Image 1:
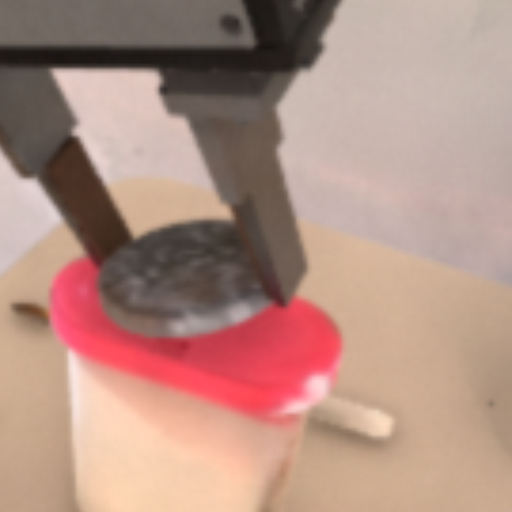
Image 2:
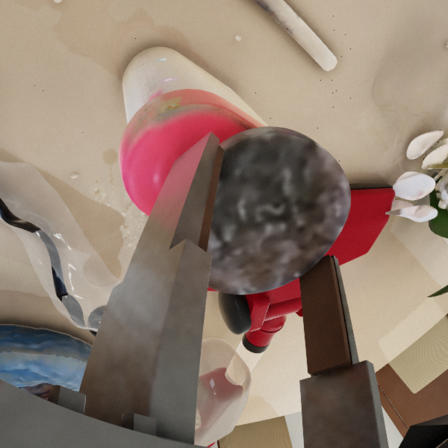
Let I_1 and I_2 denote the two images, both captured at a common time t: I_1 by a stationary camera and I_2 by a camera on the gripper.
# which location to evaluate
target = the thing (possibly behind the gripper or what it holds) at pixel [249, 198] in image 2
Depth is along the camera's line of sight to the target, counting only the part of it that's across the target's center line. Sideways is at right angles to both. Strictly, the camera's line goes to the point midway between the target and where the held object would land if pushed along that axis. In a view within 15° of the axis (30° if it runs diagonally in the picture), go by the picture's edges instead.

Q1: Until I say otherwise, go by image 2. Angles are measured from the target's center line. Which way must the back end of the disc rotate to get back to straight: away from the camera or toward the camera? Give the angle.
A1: Away from the camera, 15°

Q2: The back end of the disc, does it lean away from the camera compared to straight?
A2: No

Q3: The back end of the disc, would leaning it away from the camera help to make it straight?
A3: Yes

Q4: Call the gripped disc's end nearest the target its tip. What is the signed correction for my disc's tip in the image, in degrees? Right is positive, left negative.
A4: -2°
